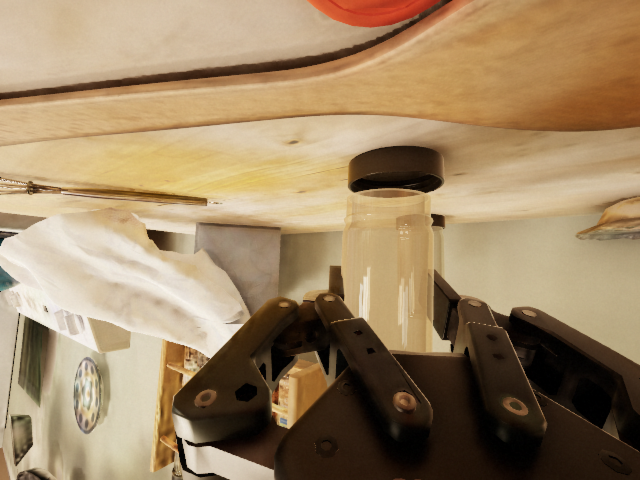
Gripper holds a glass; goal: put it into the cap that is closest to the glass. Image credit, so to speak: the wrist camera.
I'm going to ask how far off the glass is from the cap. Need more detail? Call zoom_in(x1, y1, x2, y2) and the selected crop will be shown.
zoom_in(300, 140, 530, 370)
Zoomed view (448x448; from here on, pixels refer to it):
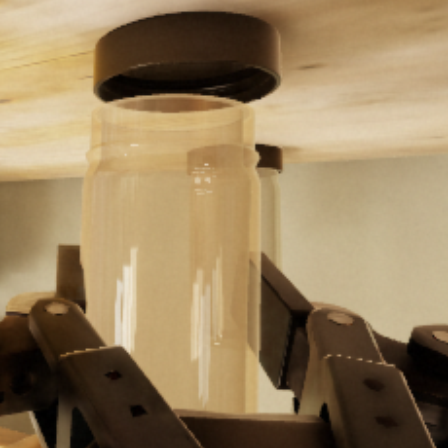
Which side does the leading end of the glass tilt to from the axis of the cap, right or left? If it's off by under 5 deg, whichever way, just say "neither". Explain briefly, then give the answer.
Leading end at (170, 116)
50 mm back along its center line: (165, 295)
If it were straight, that would be at (170, 295)
The difference has a component of 4.6 px left
At about 3.75 px/mm, that's 4.6 / 3.75 = 1.2 mm
Its tail end leans asin(1.2 / 50) = 1° that way, so its leading end points right
=> neither
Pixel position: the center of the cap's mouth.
(183, 90)
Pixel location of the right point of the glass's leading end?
(254, 115)
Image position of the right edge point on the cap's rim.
(276, 86)
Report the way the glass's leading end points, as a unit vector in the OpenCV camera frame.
[0.05, -0.99, 0.09]
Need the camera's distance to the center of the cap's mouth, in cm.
15.7 cm
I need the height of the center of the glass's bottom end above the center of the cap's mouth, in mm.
5.9 mm
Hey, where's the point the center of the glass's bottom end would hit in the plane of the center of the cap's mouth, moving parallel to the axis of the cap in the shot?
(170, 95)
